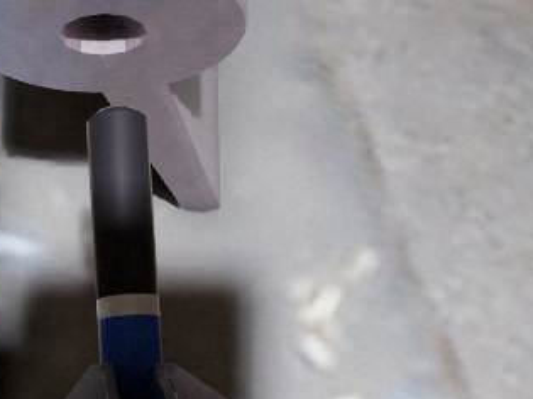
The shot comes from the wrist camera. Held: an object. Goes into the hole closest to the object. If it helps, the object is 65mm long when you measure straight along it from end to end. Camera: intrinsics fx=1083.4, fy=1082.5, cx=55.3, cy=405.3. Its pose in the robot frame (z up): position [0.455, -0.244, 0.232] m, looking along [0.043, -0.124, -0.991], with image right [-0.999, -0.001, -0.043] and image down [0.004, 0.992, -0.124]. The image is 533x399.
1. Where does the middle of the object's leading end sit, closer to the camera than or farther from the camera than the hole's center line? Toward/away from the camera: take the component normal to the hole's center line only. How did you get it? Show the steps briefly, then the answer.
Leading end at (116, 109), hole at (103, 34)
Gap along the axis ≈ 10.5 mm
Pushed straight in, it lands at (115, 28)
Its miss has a component of 6.1 px closer to the camera
Scale that way ≈ 3.73 px/mm
Offset = 6.1 / 3.73 = 1.6 mm
Final answer: closer
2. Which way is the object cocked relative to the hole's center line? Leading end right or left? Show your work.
Leading end at (116, 109)
30 mm back along its center line: (130, 351)
If it were straight, that would be at (117, 349)
The difference has a component of 13.4 px right
At about 8.31 px/mm, that's 13.4 / 8.31 = 1.6 mm
Its rear end leans asin(1.6 / 30) = 3° that way, so its leading end points left
Final answer: left
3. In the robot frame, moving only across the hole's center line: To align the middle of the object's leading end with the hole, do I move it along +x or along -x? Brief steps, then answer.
Move right ≈ -1.5 mm, along [-1.00, 0.00, 0.01]
Move farther from the camera ≈ 1.6 mm, along [-0.01, 0.00, -1.00]
x: -1.5 × -1.0 + 1.6 × -0.01 = 1.5 mm
Final answer: +x
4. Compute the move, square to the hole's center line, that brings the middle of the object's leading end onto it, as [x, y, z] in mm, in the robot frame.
[1.5, 0.0, -1.7]
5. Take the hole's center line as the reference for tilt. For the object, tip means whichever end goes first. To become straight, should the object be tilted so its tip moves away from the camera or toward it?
It should be tilted so its tip moves away from the camera.
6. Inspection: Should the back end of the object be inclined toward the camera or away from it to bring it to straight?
The back end should be inclined 4° toward the camera.
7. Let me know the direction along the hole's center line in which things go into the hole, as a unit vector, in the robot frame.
[0.00, -1.00, 0.00]
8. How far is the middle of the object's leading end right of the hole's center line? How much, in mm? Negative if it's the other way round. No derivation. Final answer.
1.5
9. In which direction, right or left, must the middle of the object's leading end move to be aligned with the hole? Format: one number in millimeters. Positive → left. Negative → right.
1.5
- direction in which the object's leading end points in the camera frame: [-0.06, -1.00, 0.05]
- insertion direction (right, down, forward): [0.00, -0.99, 0.12]
